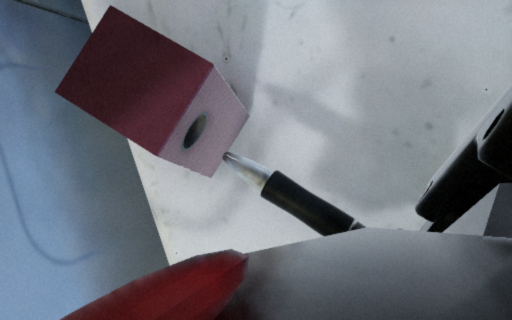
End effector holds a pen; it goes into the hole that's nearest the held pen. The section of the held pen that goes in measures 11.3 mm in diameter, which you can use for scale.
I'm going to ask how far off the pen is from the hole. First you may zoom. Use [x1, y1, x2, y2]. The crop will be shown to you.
[170, 70, 330, 230]
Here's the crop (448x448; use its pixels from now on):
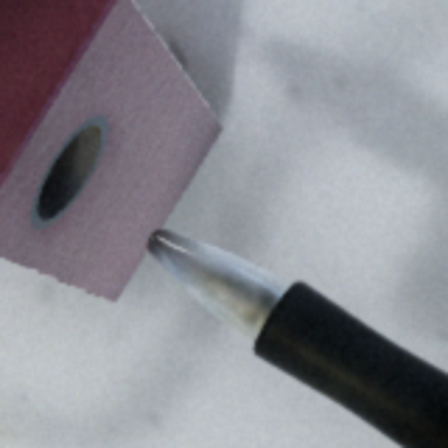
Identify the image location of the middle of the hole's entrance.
(70, 172)
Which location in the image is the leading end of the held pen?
(151, 237)
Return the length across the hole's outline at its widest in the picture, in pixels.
109
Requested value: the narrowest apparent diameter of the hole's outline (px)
35
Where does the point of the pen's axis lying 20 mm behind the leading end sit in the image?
(282, 318)
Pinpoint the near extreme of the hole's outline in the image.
(54, 163)
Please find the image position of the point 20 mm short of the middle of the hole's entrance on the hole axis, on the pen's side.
(203, 254)
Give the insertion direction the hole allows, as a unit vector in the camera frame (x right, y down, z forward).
[-0.84, -0.51, 0.19]
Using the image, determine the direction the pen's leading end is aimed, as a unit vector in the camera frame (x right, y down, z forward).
[-0.84, -0.52, 0.18]
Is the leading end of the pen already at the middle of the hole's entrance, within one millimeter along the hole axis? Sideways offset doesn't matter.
No
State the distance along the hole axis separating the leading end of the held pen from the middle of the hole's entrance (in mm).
11.3
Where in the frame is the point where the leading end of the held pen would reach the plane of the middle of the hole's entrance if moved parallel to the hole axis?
(80, 193)
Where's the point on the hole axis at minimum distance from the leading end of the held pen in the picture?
(144, 218)
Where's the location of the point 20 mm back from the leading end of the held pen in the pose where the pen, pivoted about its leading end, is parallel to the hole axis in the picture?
(282, 317)
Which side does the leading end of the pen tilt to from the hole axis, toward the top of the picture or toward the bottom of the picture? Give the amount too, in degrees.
0.5° up
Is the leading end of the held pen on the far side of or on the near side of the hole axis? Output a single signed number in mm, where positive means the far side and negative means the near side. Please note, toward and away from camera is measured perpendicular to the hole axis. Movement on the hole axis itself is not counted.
8.0
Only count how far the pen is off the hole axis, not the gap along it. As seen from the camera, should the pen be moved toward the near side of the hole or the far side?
near
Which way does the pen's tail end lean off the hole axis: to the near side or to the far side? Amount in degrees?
0.3° to the far side
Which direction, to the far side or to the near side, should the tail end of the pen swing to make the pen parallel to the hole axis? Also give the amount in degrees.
0.3° to the near side
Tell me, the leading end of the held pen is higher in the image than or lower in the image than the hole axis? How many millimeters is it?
1.6 mm lower
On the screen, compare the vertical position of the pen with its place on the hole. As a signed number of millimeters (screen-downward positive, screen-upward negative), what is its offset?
+1.6 mm
